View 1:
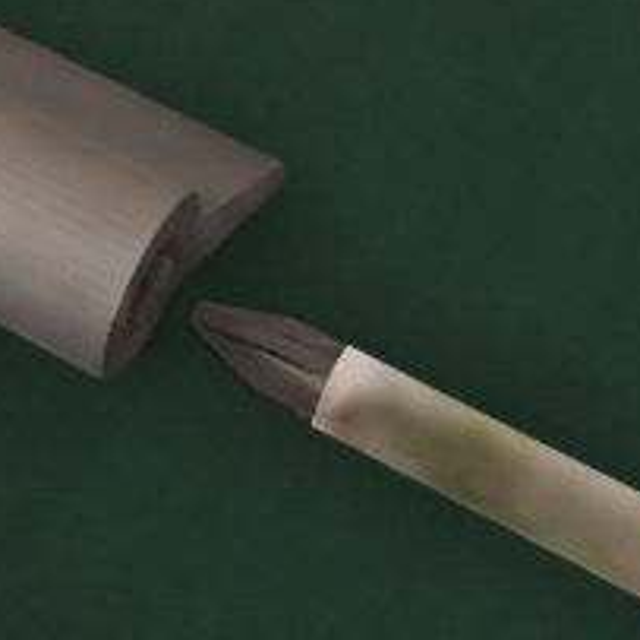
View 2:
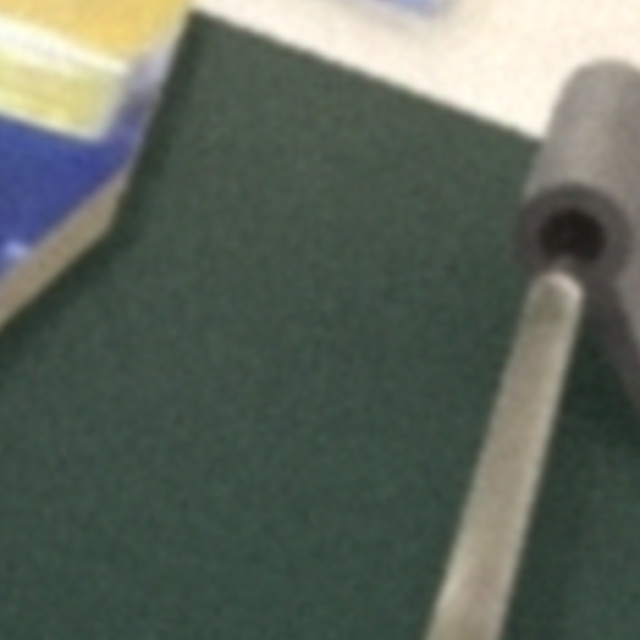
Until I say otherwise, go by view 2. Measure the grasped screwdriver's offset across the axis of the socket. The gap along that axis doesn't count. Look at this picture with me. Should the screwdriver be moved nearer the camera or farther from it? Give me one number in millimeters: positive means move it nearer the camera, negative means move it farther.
+1.6 mm
